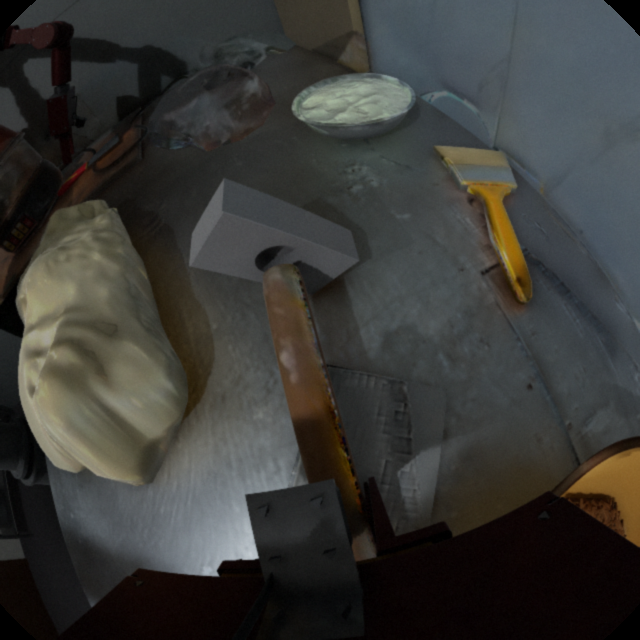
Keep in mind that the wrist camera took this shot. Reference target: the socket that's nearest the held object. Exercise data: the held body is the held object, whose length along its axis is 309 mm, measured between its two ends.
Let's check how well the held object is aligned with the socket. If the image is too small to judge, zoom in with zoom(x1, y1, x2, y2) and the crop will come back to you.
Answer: zoom(180, 200, 400, 420)
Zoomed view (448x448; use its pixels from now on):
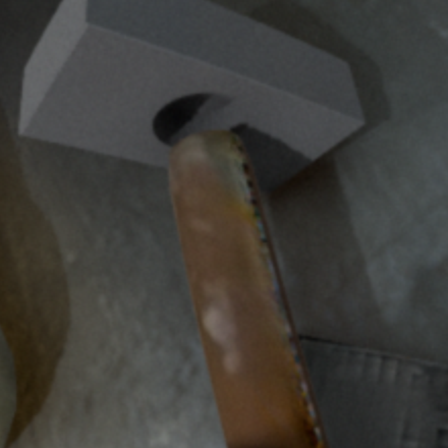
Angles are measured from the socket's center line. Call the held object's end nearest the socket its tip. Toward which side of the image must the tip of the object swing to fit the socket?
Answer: Right
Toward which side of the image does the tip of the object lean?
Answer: Left
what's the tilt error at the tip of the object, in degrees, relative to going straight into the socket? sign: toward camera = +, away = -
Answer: +2°
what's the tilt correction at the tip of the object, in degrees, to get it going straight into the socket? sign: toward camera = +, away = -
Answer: -2°
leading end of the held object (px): (204, 146)
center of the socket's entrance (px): (201, 123)
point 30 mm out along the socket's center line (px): (210, 203)
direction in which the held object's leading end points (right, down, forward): [-0.26, -0.90, 0.34]
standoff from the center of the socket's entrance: 7 mm
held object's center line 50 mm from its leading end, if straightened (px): (222, 289)
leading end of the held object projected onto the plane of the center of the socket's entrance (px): (202, 129)
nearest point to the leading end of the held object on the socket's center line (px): (203, 140)
